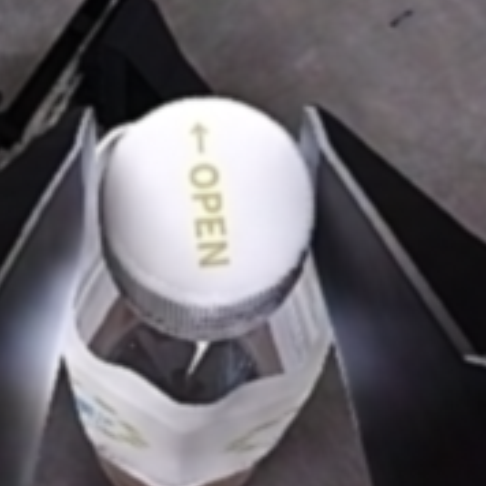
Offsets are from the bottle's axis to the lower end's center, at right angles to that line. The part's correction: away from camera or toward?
Away from the camera.
